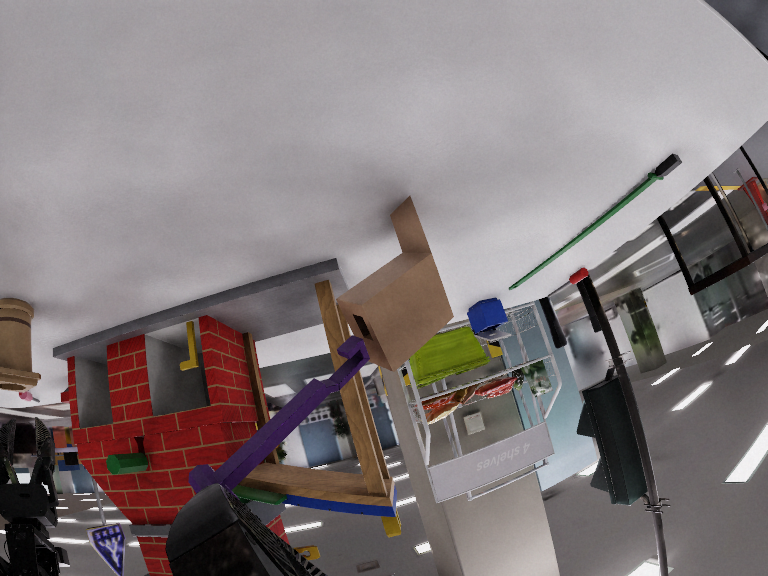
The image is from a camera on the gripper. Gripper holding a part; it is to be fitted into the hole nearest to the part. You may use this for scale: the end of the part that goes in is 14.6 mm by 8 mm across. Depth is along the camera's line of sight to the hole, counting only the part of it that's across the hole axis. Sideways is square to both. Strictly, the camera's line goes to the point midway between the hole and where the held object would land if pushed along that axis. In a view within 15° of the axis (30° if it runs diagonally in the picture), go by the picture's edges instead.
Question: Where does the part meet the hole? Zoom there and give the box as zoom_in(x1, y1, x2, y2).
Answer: zoom_in(250, 290, 390, 430)
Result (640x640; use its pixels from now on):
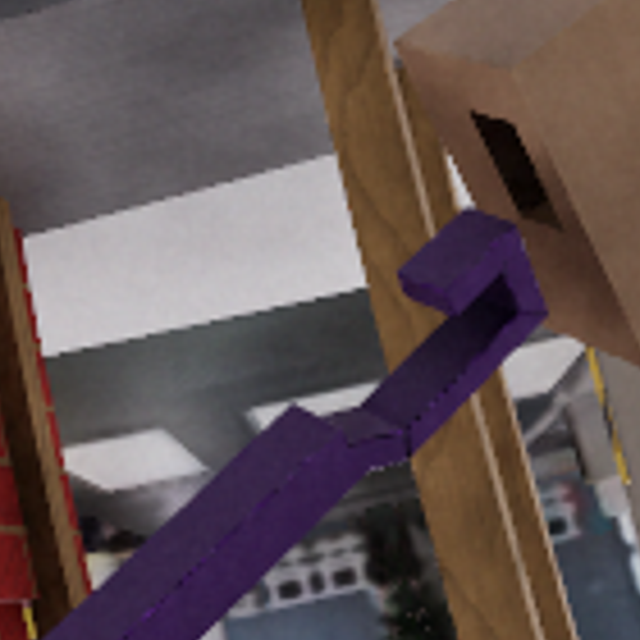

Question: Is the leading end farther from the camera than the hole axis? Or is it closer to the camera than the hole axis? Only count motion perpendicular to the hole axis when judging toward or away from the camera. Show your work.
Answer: Leading end at (508, 260), hole at (516, 171)
Gap along the axis ≈ 8.8 mm
Pushed straight in, it lands at (564, 215)
Its miss has a component of 9.4 px closer to the camera
Scale that way ≈ 3.32 px/mm
Offset = 9.4 / 3.32 = 2.8 mm
Answer: closer

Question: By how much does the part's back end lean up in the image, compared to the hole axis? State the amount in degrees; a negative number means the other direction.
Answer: -5

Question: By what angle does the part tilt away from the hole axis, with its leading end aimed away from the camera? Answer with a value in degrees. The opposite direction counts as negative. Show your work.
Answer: If it were straight, the part would be seen about 69° from end-on
It's seen about 63° from end-on
Its back end leans 69 - 63 = 6° closer to the camera, so its leading end points farther from the camera
Answer: 6

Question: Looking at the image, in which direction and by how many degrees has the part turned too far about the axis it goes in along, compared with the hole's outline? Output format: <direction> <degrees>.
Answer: clockwise 11

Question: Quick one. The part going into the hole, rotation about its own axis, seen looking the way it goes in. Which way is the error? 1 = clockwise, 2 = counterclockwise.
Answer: 1
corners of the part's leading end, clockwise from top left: (465, 203), (517, 222), (551, 315), (501, 294)
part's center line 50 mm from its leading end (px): (200, 563)
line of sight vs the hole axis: 67°
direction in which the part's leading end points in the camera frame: [0.60, -0.55, 0.59]
